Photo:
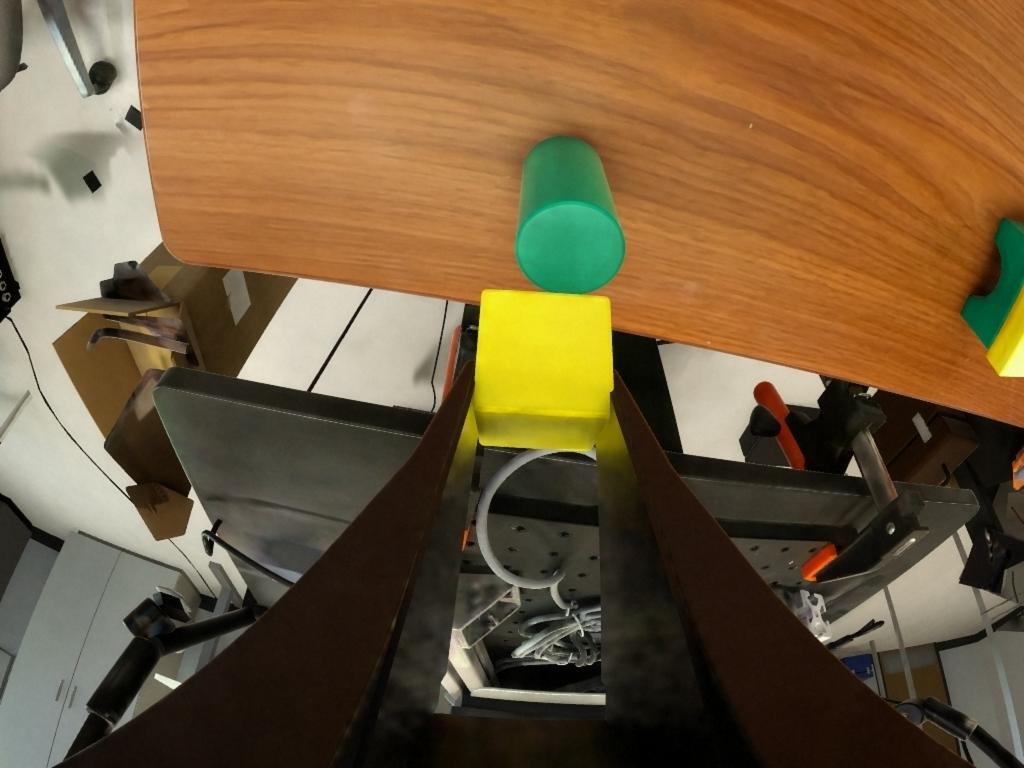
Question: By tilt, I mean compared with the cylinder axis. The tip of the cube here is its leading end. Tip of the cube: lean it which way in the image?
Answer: Left
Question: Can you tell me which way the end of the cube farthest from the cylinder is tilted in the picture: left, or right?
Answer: Left
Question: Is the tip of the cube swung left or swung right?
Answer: It's swung right.
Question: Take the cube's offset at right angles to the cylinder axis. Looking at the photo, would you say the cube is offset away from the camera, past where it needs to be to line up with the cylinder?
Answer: Yes
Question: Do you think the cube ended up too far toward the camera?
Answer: No
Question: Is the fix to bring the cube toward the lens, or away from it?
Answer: Toward the lens, 9 mm.
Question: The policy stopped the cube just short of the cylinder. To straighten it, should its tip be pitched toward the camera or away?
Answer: Its tip should be pitched away from the camera.
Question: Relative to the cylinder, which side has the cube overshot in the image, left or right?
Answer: Left
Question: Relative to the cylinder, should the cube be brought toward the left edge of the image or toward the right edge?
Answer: It should be brought toward the right edge.
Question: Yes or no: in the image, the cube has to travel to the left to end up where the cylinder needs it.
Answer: No
